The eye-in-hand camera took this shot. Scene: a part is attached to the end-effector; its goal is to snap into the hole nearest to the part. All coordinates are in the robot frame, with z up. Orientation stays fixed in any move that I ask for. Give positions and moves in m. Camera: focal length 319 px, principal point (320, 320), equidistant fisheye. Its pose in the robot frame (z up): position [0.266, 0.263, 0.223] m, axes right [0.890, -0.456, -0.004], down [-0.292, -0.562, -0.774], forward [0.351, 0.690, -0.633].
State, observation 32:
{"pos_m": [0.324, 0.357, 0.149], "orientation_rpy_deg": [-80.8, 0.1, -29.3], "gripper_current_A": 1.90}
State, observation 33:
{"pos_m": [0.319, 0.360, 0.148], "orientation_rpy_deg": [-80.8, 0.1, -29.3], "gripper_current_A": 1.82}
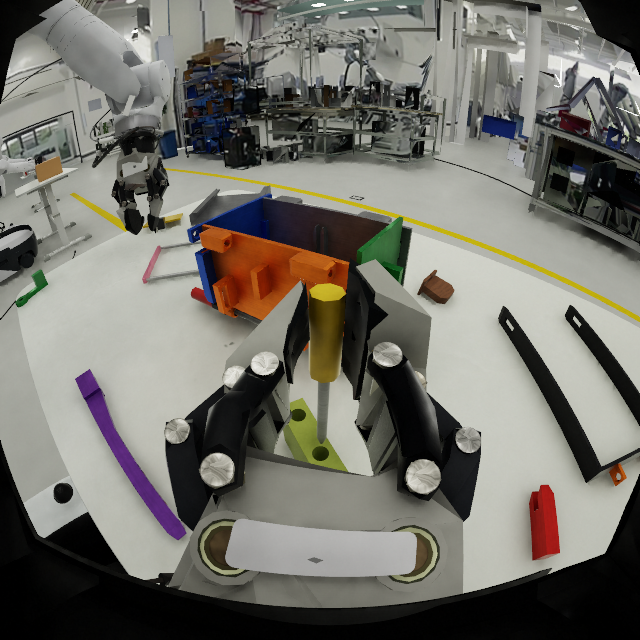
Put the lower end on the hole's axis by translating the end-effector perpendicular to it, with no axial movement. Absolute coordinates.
[0.315, 0.354, 0.148]
